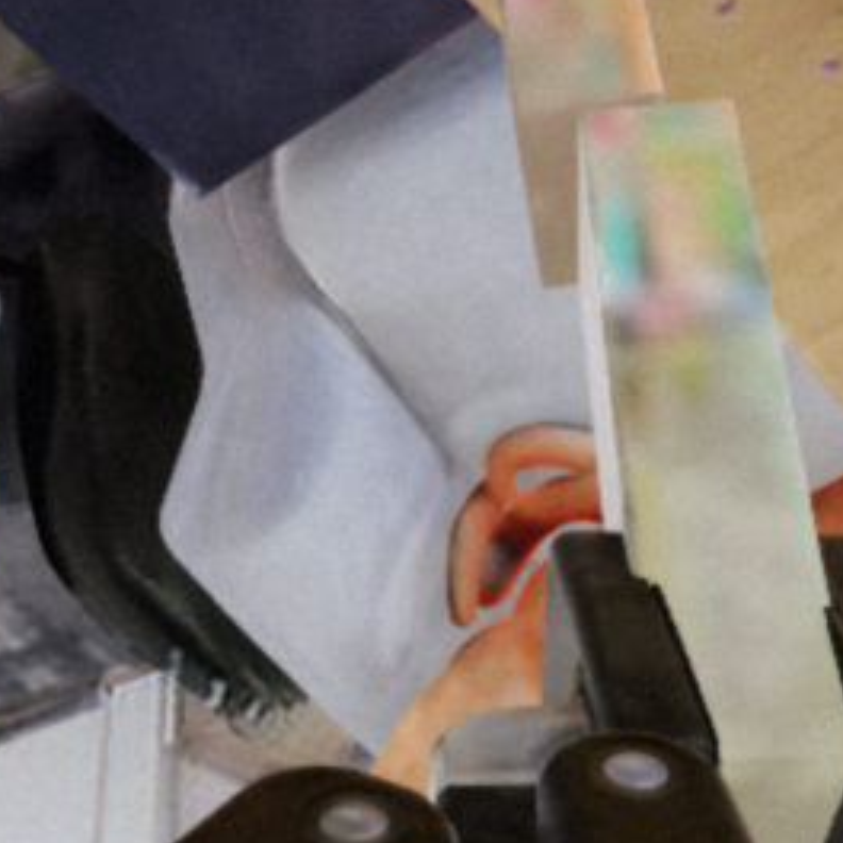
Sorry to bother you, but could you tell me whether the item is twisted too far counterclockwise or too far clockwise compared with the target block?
Clockwise

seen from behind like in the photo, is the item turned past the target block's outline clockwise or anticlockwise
clockwise

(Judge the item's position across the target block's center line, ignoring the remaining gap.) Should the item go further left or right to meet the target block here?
left

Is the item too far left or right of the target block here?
right

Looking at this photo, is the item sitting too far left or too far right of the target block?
It's sitting too far right.

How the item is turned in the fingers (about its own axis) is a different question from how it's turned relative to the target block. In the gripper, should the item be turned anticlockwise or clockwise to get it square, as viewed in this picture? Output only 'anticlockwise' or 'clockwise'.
clockwise

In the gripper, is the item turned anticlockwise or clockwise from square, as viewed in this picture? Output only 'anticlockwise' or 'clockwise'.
anticlockwise
